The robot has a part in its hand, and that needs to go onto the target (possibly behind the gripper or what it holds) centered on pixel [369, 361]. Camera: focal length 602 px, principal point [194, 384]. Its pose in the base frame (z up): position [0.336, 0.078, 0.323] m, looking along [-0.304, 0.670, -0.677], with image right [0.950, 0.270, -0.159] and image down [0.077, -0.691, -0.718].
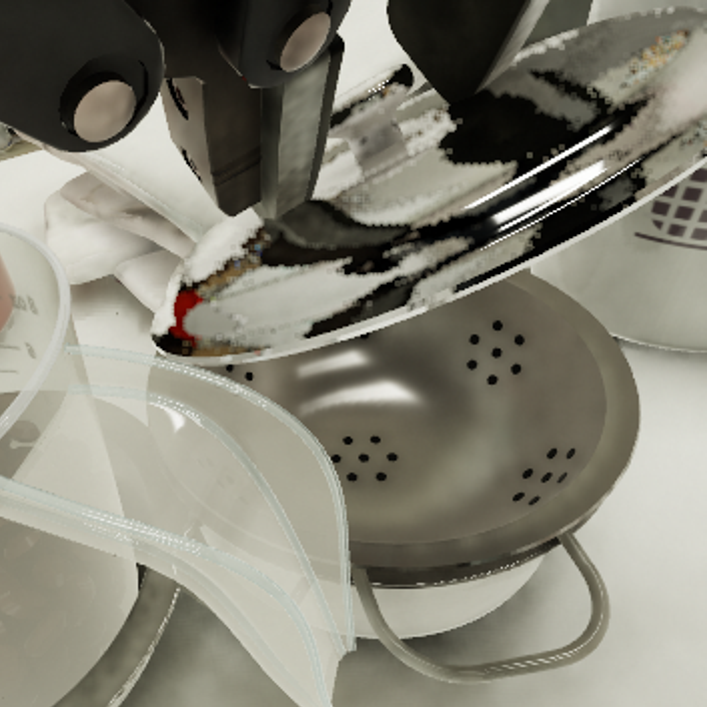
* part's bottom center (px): [399, 195]
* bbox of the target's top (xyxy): [144, 240, 641, 569]
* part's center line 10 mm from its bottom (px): [375, 140]
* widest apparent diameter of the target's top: 497 px
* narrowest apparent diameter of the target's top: 329 px
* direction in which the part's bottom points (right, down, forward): [0.50, 0.79, 0.35]
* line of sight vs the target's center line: 48°
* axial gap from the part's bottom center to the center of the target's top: 0.0407 m
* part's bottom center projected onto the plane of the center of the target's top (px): [385, 372]
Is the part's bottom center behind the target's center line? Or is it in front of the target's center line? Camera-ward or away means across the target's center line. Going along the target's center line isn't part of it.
in front
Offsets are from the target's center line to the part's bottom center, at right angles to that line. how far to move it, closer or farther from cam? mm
farther, 3.1 mm
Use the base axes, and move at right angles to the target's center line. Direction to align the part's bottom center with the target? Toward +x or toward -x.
-x
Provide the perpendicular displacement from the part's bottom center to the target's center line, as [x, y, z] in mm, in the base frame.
[-3.6, 3.0, 0.0]
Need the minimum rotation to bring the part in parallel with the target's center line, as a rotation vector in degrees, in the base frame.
[11, 26, 0]
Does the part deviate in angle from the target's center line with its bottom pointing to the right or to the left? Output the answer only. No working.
right
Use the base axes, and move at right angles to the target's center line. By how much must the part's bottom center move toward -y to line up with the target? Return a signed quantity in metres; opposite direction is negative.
-0.0030
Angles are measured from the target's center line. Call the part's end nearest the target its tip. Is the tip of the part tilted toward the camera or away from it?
toward
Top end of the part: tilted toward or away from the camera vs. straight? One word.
away
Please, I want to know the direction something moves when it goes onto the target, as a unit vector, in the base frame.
[0.00, 0.00, -1.00]
